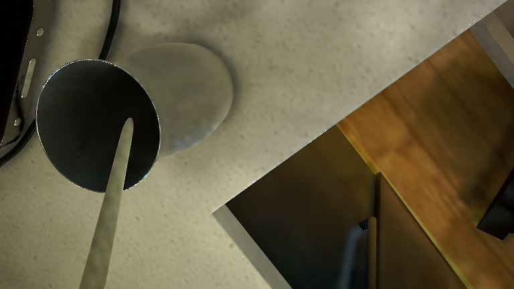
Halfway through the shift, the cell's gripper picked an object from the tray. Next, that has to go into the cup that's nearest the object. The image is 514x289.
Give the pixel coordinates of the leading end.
(130, 119)
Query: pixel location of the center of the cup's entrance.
(96, 128)
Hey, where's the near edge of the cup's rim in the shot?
(152, 104)
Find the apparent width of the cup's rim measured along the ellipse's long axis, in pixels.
137 px
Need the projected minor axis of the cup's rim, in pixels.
116 px
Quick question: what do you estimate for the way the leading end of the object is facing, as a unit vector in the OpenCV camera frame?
[-0.16, -0.37, 0.92]
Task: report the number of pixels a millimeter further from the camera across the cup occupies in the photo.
1.5
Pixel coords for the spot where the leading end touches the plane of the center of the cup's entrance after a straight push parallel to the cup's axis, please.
(148, 111)
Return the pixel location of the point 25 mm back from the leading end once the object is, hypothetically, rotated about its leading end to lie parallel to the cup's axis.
(105, 130)
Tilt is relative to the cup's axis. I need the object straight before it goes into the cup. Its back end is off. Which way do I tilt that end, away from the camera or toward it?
Away from the camera.
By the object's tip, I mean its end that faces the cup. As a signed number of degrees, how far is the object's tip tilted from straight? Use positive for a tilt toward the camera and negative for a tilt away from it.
-18°
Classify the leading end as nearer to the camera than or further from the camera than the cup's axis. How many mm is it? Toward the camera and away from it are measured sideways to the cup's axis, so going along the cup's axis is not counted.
nearer, 35.3 mm
